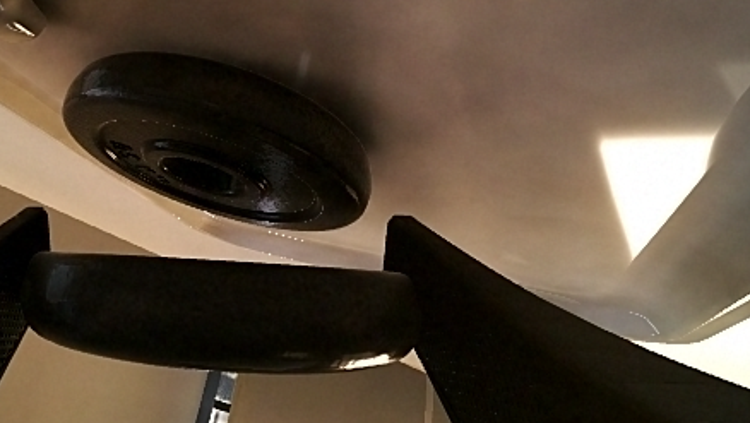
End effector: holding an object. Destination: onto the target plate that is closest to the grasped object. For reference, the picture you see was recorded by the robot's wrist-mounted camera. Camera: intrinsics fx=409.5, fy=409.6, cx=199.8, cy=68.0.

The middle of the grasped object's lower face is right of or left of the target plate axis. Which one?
right
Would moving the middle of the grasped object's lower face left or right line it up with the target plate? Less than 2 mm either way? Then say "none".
left
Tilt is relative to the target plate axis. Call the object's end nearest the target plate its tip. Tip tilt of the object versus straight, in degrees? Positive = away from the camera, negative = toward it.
-5°
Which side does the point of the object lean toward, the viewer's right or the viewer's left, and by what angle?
The viewer's left, 15°
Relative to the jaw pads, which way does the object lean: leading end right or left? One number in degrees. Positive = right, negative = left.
+2
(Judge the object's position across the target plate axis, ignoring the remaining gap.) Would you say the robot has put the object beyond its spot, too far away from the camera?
No
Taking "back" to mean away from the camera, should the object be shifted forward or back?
back
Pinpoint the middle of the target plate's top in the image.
[199, 179]
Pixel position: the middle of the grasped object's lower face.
[216, 262]
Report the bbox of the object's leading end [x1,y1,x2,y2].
[35, 250, 408, 273]
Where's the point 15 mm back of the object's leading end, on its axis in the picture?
[214, 328]
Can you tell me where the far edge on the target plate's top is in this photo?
[195, 209]
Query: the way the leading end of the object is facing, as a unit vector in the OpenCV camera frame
[0.05, -0.90, 0.43]
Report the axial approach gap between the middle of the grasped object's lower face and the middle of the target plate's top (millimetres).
21 mm
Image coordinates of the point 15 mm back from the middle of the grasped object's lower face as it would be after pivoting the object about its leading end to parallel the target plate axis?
[199, 325]
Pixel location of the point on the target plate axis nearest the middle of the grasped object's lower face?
[176, 249]
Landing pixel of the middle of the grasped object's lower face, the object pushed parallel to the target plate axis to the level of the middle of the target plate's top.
[237, 188]
